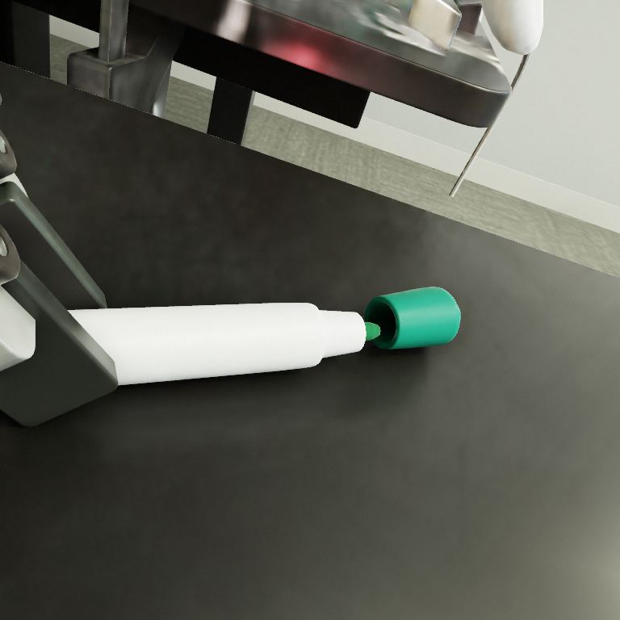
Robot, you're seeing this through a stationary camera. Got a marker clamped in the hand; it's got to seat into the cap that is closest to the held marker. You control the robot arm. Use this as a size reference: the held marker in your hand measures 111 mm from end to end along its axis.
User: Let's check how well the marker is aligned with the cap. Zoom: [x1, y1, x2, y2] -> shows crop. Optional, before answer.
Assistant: [250, 220, 440, 410]
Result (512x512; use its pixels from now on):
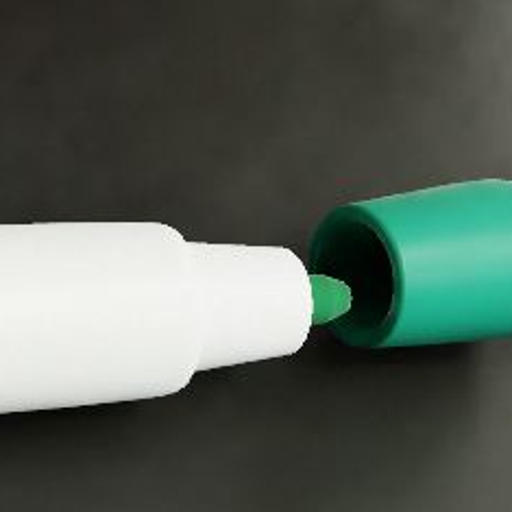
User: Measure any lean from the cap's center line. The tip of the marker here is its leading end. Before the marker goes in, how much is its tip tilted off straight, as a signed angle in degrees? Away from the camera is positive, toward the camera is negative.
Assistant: -4.3°
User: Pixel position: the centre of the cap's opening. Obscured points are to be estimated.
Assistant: (352, 277)
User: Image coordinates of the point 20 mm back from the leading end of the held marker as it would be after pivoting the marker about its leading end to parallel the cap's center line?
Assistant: (182, 319)
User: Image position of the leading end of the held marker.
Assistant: (344, 297)
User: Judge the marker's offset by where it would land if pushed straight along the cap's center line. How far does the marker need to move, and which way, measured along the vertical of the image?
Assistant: 2.0 mm toward the top
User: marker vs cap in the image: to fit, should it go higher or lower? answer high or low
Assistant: high
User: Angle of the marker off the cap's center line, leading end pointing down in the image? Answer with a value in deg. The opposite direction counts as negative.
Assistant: 3.5
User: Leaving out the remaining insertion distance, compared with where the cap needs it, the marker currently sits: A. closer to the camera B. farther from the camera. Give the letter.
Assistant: A
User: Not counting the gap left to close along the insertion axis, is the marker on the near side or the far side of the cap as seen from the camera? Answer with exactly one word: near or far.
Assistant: near
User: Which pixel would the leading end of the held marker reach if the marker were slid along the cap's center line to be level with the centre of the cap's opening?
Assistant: (369, 294)
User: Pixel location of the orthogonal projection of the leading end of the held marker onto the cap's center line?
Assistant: (328, 280)
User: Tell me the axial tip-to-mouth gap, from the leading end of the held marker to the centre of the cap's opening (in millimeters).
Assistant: 3.3
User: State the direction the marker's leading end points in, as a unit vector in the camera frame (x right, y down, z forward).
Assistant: [0.91, -0.04, 0.42]
